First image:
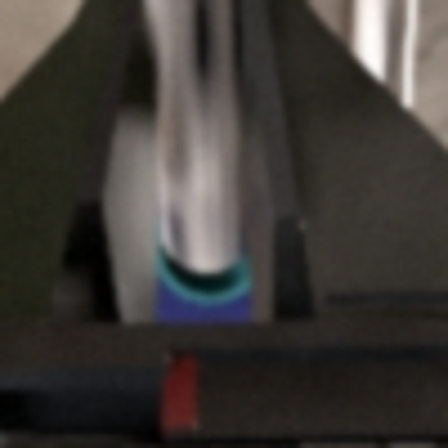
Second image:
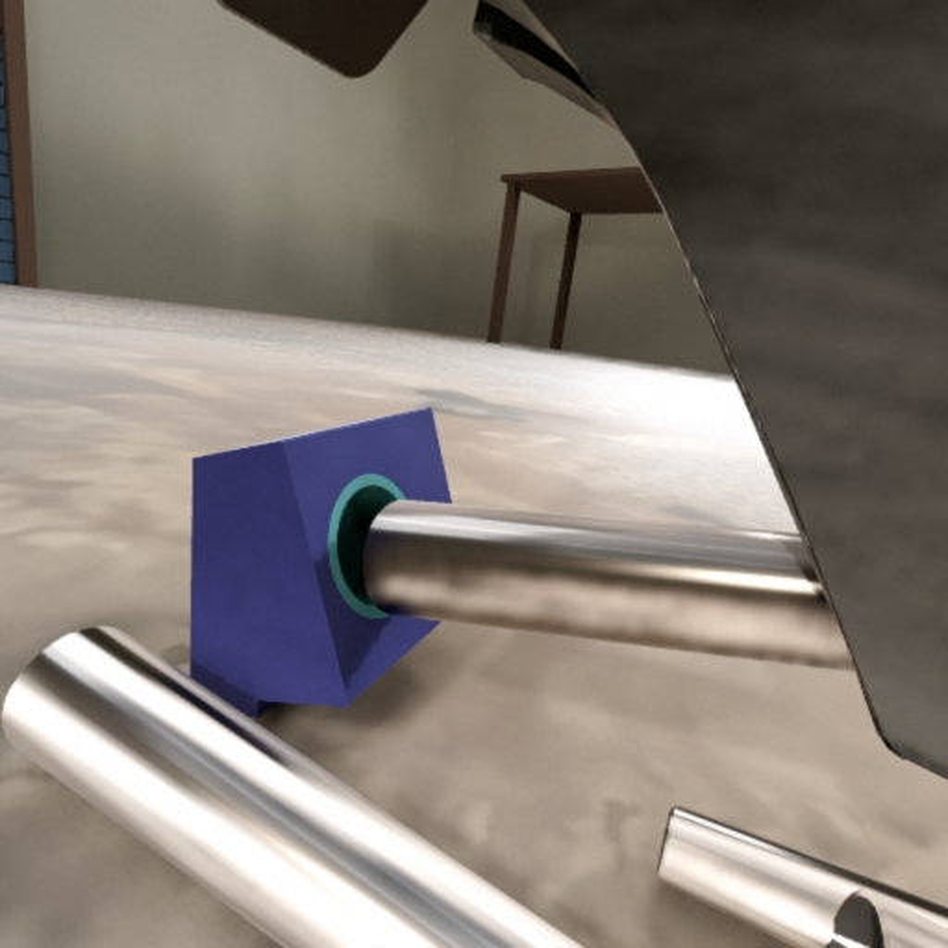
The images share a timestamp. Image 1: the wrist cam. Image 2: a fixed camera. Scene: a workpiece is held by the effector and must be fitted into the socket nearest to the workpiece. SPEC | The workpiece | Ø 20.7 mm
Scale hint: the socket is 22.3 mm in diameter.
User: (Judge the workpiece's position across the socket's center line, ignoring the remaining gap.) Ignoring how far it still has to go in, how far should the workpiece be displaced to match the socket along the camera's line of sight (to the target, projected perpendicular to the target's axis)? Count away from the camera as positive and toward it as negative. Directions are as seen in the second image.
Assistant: -0.9 mm

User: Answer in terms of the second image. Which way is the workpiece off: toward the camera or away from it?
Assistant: Away from the camera, 0.9 mm.

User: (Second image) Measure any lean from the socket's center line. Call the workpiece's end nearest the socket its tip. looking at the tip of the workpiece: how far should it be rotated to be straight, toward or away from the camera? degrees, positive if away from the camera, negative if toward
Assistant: -2°

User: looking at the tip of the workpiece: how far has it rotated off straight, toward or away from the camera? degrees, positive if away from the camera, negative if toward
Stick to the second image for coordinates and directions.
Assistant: +2°

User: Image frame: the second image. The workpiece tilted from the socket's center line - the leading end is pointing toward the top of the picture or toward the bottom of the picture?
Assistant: Up

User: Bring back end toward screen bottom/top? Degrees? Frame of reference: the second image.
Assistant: Toward screen top, 8°
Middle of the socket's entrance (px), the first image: [210, 245]
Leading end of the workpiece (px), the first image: [207, 229]
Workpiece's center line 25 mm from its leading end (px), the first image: [205, 179]
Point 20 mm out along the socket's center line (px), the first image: [202, 218]
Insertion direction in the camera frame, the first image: [0.11, 0.38, 0.92]
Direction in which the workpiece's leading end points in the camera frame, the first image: [0.04, 0.49, 0.87]
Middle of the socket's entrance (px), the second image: [377, 545]
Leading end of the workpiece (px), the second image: [399, 556]
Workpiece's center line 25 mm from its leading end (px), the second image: [522, 569]
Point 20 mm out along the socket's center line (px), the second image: [472, 537]
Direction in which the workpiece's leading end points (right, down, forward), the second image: [-0.86, -0.01, 0.51]
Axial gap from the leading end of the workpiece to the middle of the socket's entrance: 0.0040 m
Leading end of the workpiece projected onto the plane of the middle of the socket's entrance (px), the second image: [381, 557]
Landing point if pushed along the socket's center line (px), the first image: [208, 234]

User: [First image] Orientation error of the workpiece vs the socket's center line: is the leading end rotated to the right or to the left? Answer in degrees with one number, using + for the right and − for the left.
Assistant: -6

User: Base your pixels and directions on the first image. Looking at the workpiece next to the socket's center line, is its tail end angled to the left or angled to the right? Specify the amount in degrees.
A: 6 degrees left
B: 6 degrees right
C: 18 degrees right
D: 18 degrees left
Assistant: B
